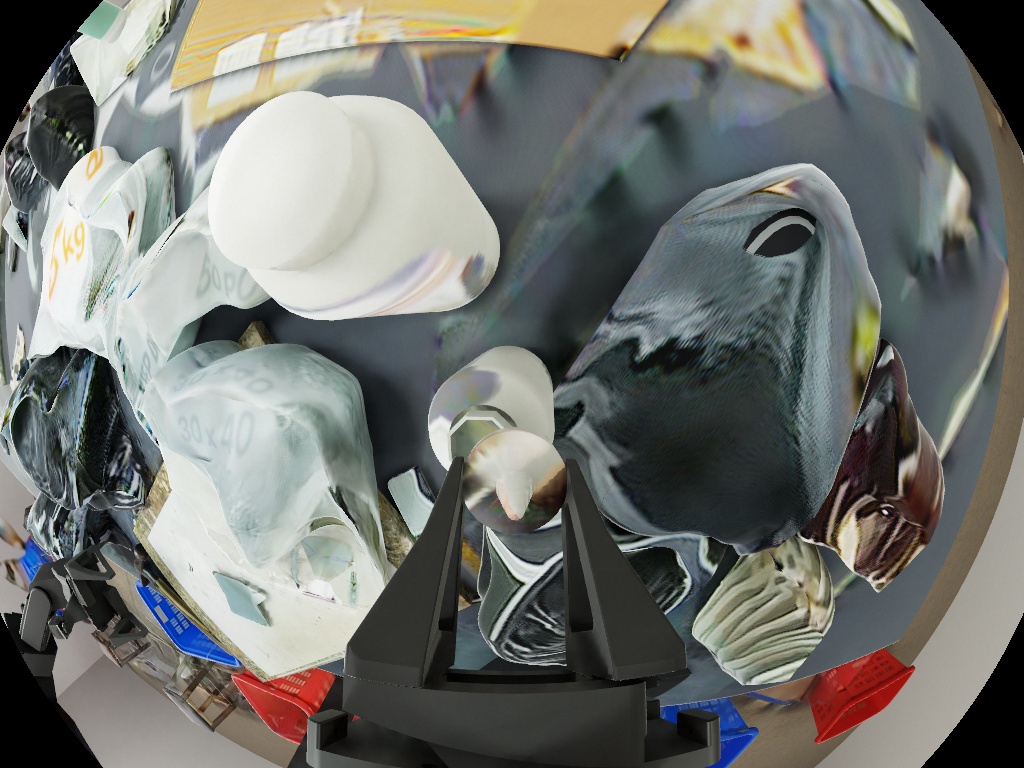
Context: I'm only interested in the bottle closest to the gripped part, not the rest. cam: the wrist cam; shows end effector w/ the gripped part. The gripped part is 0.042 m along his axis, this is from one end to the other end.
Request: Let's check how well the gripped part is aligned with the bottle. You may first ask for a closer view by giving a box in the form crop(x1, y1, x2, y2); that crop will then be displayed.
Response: crop(410, 340, 640, 570)
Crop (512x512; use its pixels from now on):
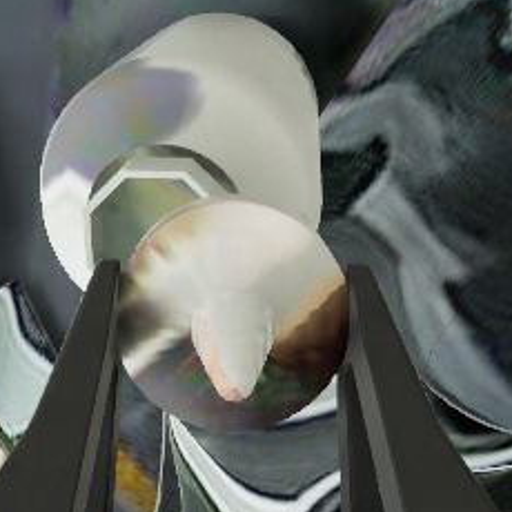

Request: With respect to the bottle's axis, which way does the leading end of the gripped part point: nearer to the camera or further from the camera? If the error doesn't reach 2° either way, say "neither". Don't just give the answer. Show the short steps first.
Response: If it were straight, the gripped part would be seen about 26° from end-on
It's seen about 15° from end-on
Its tail end leans 26 - 15 = 11° nearer to the camera, so its leading end points further from the camera
Answer: further

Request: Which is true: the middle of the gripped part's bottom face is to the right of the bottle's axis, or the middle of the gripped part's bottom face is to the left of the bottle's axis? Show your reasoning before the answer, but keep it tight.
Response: Leading end at (232, 301), bottle at (156, 242)
Gap along the axis ≈ 24.8 mm
Pushed straight on, it lands at (242, 248)
Its miss has a component of 83.4 px to the right
Scale that way ≈ 5.08 px/mm
Offset = 83.4 / 5.08 = 16.4 mm
Answer: right

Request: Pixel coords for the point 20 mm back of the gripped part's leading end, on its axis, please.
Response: (233, 335)

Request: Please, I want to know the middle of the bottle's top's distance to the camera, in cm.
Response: 17.1 cm

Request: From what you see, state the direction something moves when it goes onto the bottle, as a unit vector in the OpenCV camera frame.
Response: [0.09, -0.20, 0.98]

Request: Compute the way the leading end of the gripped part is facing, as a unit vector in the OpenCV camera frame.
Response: [0.00, -0.02, 1.00]

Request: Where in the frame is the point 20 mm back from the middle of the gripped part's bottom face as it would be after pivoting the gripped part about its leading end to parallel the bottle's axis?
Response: (221, 358)
